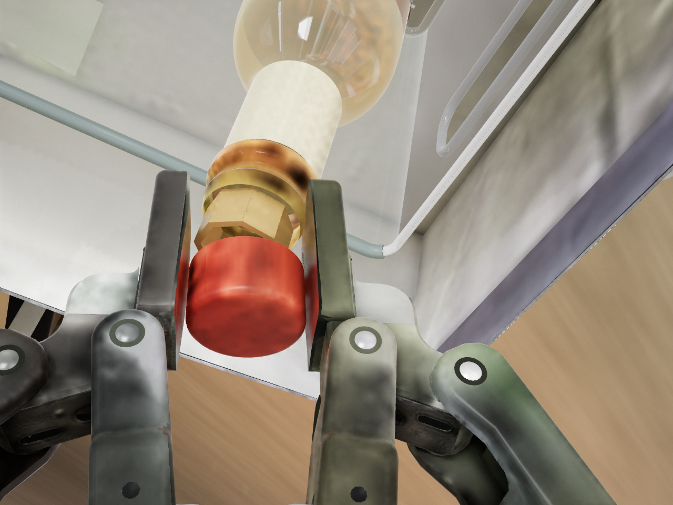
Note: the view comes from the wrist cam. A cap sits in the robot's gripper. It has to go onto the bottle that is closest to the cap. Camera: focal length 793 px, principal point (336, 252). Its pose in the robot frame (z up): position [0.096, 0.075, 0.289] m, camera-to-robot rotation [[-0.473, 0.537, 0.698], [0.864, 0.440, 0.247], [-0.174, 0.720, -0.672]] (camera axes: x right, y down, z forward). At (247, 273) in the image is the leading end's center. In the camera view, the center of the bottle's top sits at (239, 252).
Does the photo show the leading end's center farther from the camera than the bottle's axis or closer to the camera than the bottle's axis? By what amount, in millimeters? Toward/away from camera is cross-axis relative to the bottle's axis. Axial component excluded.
Farther, 1.1 mm
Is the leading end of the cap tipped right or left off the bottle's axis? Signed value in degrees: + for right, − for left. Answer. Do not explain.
-13
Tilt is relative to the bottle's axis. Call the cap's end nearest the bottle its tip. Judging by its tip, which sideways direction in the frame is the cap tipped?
Left
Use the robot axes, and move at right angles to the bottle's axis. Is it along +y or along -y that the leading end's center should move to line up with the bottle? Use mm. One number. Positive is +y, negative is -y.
-3.2
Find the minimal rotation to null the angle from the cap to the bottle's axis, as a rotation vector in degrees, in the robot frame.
[13, 3, 0]
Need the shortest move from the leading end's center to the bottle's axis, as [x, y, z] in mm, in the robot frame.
[-0.5, -3.2, 0.0]
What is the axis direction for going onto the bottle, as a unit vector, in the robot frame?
[0.00, 0.00, -1.00]
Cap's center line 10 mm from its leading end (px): (245, 312)
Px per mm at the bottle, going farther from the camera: 3.0
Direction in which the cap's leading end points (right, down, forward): [-0.04, -0.77, 0.63]
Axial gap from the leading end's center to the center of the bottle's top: 3.8 mm
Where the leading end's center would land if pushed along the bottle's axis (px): (251, 260)
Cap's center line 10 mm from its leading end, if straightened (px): (234, 309)
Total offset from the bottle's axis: 3.2 mm
